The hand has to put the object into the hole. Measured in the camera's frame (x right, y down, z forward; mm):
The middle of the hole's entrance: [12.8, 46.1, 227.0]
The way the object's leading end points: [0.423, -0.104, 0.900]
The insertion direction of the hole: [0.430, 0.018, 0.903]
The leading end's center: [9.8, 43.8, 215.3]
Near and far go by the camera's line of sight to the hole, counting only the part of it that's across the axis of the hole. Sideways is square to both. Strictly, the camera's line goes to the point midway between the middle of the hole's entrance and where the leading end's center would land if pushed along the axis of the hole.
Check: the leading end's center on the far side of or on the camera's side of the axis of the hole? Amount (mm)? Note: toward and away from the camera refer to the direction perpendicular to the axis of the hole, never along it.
camera's side, 3.1 mm
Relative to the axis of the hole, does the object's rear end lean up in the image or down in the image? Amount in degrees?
down, 6 degrees
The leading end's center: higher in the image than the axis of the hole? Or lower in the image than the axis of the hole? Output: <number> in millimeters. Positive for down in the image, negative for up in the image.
-0.9
